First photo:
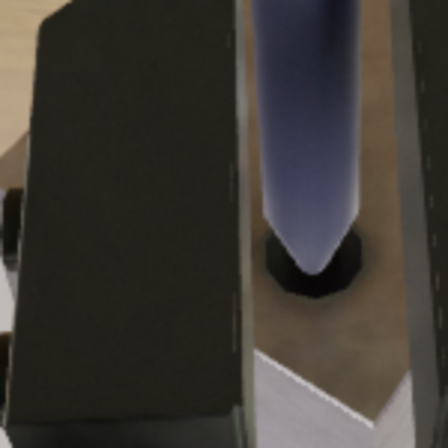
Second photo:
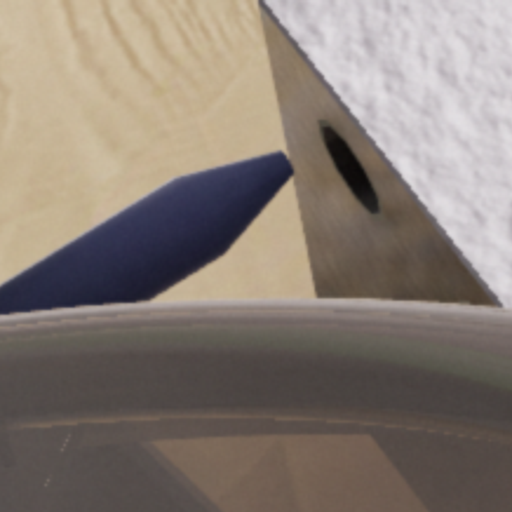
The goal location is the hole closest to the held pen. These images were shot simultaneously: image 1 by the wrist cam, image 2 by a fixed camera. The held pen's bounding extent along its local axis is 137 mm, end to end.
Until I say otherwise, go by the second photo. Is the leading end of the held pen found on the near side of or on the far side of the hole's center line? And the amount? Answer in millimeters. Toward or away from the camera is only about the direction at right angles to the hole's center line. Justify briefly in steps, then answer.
The second photo: leading end at [286, 161], hole at [351, 170]
The first photo: leading end at [312, 262], hole at [314, 254]
Let g be the gap along the axis, d the offset away from the second photo's camera, and s the offset downward in the second photo
s ≈ -4.8 mm
In the second photo it looks 6.0 mm out along the axis: 0.98 g + 0.21 d = 6.0
In the first photo it looks -0.2 mm across the axis (right is positive): 0.9 d - 0.44 s = -0.2
Solving: g = 6.7 mm, d = -2.6 mm
Answer: near side, 2.6 mm

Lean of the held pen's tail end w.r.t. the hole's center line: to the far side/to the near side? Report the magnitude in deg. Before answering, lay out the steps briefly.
If it were straight, the held pen would be seen about 78° from end-on
It's seen about 78° from end-on
Its tail end leans 78 - 78 = 0°
Answer: 0°

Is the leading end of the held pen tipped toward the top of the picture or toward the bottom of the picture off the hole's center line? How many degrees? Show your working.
Leading end at [286, 161]
20 mm back along its center line: [145, 248]
If it were straight, that would be at [145, 247]
The difference has a component of 1.1 px toward the bottom of the picture
At about 8.44 px/mm, that's 1.1 / 8.44 = 0.1 mm
Its tail end leans asin(0.1 / 20) = 0° that way
Answer: 0°
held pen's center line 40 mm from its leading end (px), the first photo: [307, 39]
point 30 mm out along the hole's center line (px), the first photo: [311, 103]
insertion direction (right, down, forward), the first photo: [0.02, 0.73, 0.68]
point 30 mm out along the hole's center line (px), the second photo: [140, 298]
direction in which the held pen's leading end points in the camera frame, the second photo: [0.84, -0.52, 0.15]
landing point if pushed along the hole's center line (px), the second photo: [334, 133]
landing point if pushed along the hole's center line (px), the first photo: [313, 292]

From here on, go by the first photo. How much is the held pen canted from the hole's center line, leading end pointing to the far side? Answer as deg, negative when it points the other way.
0
